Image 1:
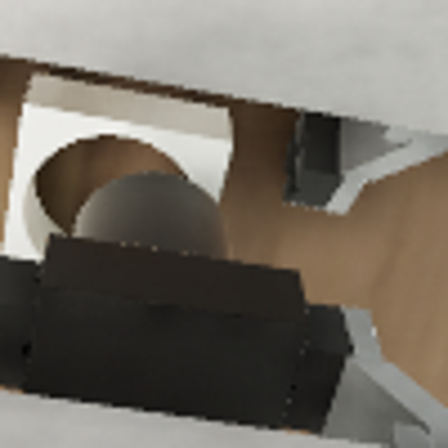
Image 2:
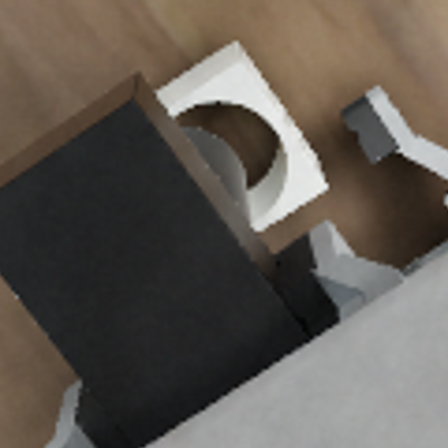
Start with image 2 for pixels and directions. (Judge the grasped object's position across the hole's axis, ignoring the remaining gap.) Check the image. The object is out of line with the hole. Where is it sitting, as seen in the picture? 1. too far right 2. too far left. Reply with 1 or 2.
2

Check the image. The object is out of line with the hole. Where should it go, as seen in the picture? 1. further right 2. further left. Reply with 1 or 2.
1

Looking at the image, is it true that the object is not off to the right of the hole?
Yes

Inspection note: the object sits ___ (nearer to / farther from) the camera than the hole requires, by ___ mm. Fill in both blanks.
Farther from, 3 mm

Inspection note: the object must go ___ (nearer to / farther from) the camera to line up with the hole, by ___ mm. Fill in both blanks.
Nearer to, 3 mm
